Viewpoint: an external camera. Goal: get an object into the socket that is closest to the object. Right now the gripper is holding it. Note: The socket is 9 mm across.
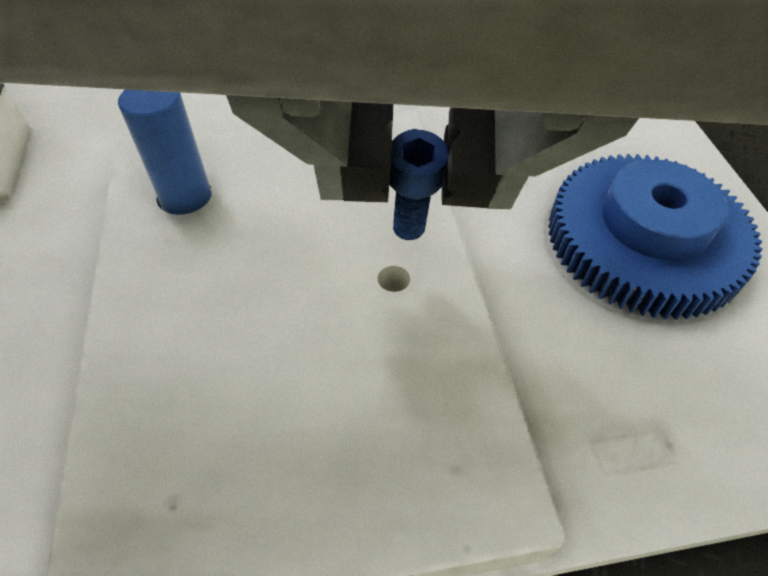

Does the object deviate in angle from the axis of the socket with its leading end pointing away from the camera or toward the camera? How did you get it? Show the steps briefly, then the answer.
If it were straight, the object would be seen about 43° from end-on
It's seen about 34° from end-on
Its back end leans 43 - 34 = 9° toward the camera, so its leading end points away from the camera
So: away
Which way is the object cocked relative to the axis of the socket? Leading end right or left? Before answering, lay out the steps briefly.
Leading end at (409, 227)
20 mm back along its center line: (415, 176)
If it were straight, that would be at (413, 165)
The difference has a component of 2.7 px right
At about 4.53 px/mm, that's 2.7 / 4.53 = 0.6 mm
Its back end leans asin(0.6 / 20) = 2° that way, so its leading end points left
So: left
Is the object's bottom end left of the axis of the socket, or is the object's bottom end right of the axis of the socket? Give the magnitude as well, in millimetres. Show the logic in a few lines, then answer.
Leading end at (409, 227), socket at (393, 278)
Gap along the axis ≈ 21.0 mm
Pushed straight in, it lands at (405, 278)
Its miss has a component of 11.7 px right
Scale that way ≈ 3.57 px/mm
Offset = 11.7 / 3.57 = 3.3 mm
So: right, 3.3 mm
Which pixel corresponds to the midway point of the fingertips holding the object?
(415, 178)
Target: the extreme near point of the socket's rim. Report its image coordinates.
(393, 291)
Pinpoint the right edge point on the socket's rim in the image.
(410, 279)
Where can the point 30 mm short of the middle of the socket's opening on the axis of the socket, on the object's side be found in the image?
(397, 201)
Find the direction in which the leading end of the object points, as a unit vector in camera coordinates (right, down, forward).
[-0.03, 0.46, 0.89]
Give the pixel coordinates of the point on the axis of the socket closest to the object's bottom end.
(396, 227)
